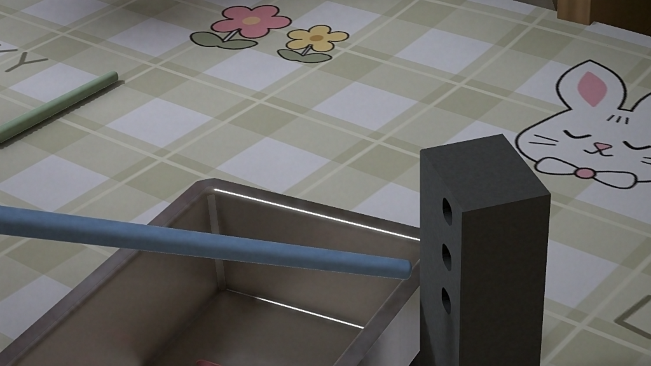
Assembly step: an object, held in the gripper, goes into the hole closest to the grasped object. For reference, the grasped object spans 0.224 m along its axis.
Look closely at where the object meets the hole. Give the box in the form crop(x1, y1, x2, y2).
crop(310, 190, 470, 350)
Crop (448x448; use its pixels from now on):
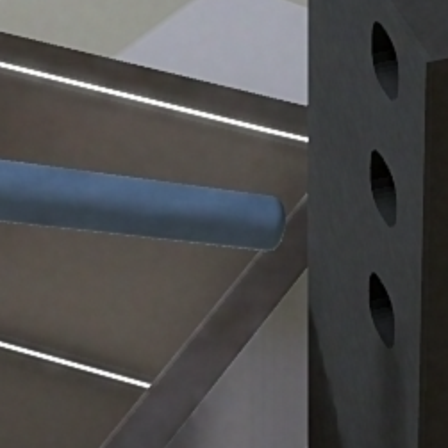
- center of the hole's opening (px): x=383, y=188
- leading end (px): x=282, y=225
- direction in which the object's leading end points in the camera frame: [0.98, 0.13, 0.18]
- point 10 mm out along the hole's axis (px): x=285, y=209
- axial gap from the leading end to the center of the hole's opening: 10 mm
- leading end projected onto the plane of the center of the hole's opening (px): x=380, y=204
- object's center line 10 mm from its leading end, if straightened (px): x=183, y=246

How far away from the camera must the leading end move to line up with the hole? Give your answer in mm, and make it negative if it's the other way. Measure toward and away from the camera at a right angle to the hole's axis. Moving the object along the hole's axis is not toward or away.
-2

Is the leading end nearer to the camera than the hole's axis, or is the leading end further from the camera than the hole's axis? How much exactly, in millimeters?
2 mm further

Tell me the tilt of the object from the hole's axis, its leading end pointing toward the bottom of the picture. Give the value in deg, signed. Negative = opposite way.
19

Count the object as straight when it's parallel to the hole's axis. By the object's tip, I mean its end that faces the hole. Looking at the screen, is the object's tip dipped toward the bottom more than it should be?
Yes
